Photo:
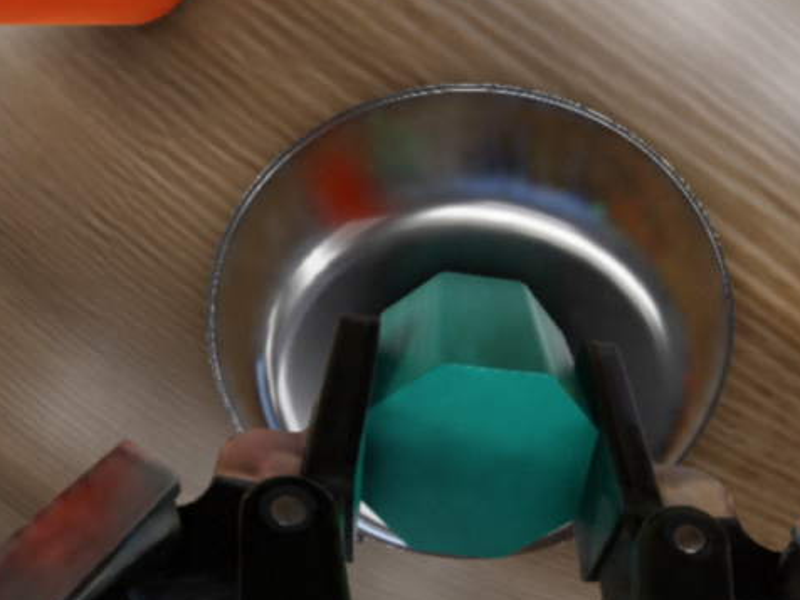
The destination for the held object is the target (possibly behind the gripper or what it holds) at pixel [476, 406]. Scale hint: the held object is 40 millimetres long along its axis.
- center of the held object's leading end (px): (468, 358)
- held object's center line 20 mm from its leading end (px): (472, 406)
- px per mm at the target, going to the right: 4.6
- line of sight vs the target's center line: 30.7 deg
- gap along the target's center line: 3.0 mm
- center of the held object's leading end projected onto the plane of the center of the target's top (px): (468, 351)
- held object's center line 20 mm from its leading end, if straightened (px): (470, 406)
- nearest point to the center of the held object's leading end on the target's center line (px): (477, 413)
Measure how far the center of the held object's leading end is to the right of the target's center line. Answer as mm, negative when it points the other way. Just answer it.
-1.1
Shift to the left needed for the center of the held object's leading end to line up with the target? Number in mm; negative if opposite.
-1.1
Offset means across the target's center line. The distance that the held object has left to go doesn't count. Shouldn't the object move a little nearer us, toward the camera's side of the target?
No
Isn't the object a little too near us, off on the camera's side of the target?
Yes
